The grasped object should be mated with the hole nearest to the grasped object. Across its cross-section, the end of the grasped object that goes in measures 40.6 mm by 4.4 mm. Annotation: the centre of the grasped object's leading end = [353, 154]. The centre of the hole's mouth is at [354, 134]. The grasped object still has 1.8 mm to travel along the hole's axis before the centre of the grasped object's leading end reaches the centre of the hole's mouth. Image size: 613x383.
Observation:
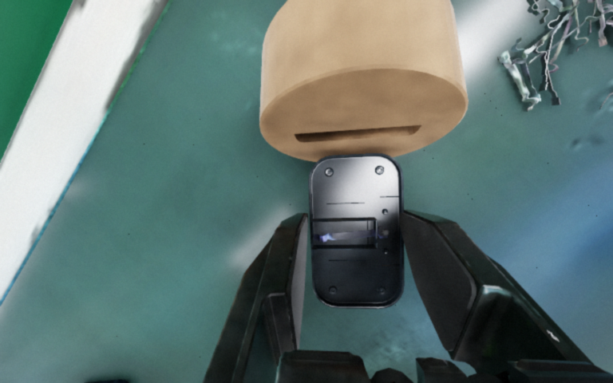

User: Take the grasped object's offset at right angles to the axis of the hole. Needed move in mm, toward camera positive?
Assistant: 16.1 mm

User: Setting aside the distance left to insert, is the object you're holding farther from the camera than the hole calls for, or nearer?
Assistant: Farther

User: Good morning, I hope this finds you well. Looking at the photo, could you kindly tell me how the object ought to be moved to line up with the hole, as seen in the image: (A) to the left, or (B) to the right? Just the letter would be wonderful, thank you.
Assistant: B

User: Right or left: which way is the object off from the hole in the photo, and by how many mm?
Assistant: Left, 0.8 mm

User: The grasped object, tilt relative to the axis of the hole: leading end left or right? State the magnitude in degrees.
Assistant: Right, 1°

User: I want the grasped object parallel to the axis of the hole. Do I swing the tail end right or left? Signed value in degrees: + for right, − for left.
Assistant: 1
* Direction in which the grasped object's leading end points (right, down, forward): [-0.04, -1.00, -0.08]
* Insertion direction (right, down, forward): [0.00, -0.98, 0.20]

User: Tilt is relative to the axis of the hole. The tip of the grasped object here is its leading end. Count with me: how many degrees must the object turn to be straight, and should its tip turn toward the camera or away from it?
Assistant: 16 degrees, away from the camera.

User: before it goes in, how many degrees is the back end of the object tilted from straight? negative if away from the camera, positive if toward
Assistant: -16°

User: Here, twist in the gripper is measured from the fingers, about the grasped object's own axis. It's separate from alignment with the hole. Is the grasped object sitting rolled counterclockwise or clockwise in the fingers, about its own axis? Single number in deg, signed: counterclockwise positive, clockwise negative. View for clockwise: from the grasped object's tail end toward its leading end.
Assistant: 0
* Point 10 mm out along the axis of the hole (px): [356, 160]
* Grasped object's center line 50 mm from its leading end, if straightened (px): [359, 274]
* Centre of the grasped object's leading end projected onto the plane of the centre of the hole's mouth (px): [353, 150]
